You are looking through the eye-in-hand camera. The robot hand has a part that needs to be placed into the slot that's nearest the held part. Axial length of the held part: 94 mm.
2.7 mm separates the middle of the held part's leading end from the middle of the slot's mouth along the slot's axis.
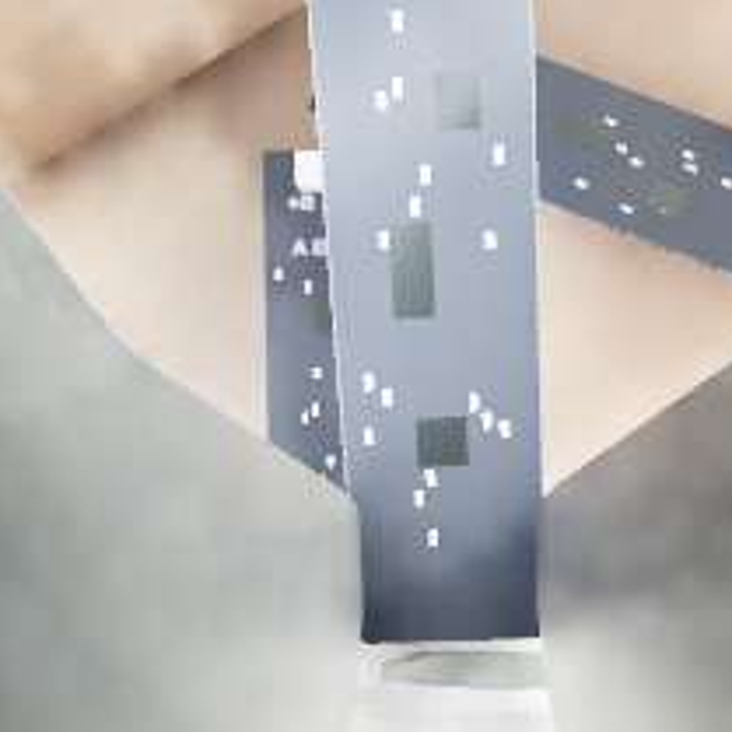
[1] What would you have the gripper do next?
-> Swing the part's tail end 4° right and 2° toward the camera, pivoting on its leading end. Shift the part 7.3 mm right. Then guide it straight in.
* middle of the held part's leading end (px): [452, 639]
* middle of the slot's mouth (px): [520, 670]
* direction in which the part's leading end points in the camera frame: [0.06, 0.96, 0.29]
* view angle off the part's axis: 63°
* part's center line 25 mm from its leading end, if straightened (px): [458, 414]
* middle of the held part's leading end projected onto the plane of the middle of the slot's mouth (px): [451, 661]
